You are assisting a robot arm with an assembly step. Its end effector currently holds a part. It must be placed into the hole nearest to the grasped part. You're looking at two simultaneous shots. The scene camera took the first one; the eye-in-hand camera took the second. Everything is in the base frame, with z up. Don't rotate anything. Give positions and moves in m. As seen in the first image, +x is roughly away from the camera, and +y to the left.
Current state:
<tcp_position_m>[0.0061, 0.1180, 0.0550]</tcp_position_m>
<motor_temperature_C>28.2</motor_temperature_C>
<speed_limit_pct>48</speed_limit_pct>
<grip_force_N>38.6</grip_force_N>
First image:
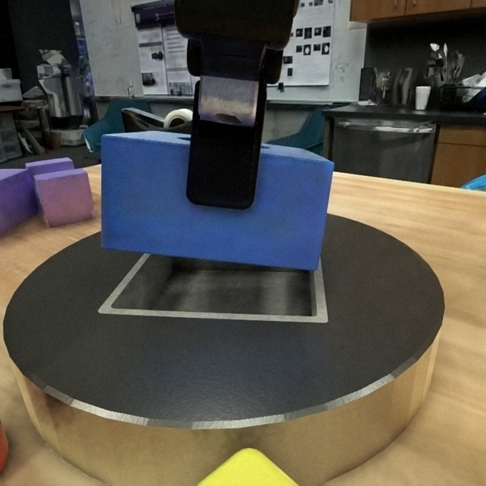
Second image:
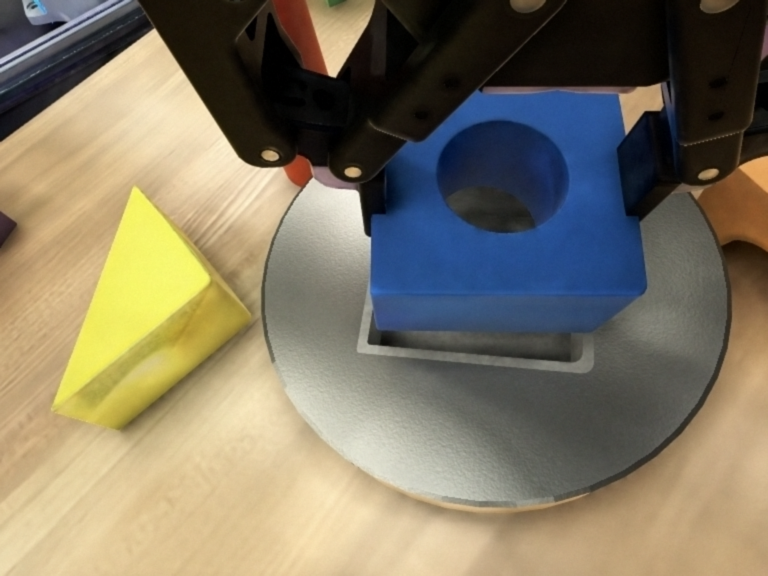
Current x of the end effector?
0.0061 m
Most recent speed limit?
48%
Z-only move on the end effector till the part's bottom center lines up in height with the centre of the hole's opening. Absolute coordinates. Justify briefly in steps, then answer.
Now at [0.0061, 0.1180, 0.0550]
Move by [0.0000, 0.0000, -0.0153]
x: 0.0061 + 0.0000 = 0.0061
y: 0.1180 + 0.0000 = 0.1180
z: 0.0550 - 0.0153 = 0.0397
So: [0.0061, 0.1180, 0.0397]
